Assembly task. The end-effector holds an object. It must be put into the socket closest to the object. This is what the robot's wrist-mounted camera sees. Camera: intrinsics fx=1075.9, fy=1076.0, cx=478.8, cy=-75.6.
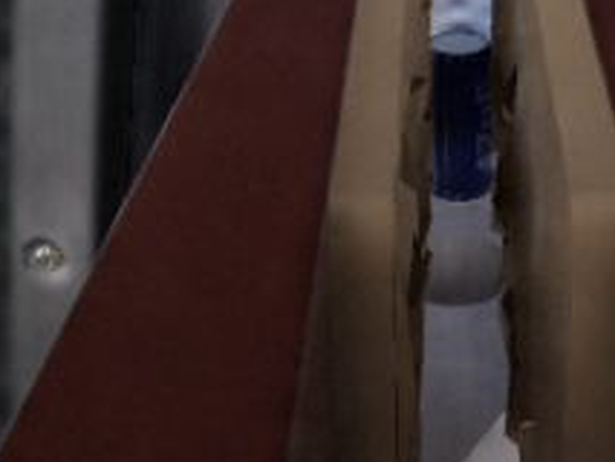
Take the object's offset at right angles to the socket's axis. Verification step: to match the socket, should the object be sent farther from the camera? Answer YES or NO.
YES
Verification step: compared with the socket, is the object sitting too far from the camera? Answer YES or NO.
NO
